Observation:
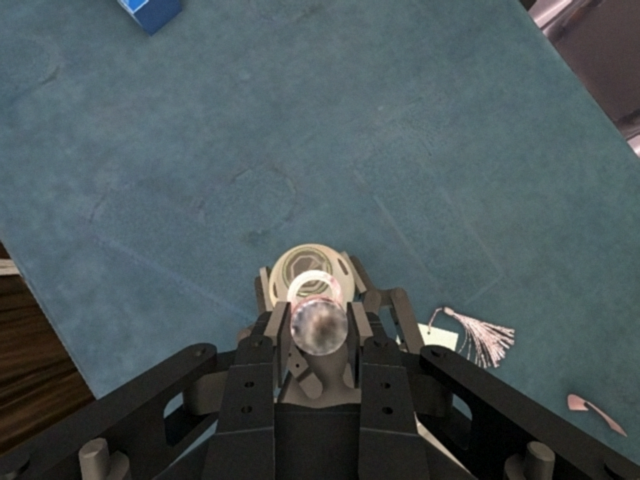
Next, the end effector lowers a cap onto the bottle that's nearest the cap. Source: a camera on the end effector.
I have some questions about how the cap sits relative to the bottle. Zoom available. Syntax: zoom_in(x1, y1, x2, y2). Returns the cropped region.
zoom_in(230, 240, 400, 410)
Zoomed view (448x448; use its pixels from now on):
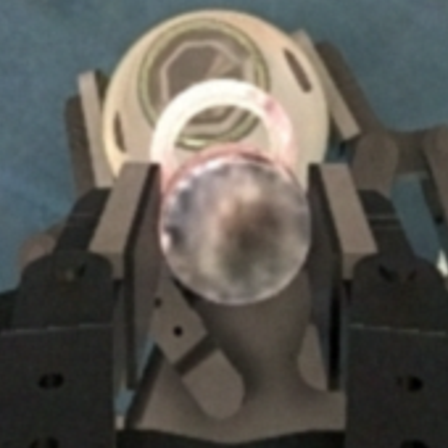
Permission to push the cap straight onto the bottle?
Not yet. Tilt the cap's back end 4° up in the image, pivoting on its leading end. Shift the cap 1.7 mm left and 9.9 mm up in the image. Then slide it straight on.
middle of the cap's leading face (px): (233, 217)
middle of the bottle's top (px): (225, 158)
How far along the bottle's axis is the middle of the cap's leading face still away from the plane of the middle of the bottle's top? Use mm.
Unclear when looking along the axis: about 7 to 25 mm. A side view would help.
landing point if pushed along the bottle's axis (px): (233, 207)
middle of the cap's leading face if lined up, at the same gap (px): (224, 164)
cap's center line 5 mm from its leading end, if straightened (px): (233, 222)
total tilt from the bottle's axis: 4°
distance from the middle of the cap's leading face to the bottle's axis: 10.0 mm
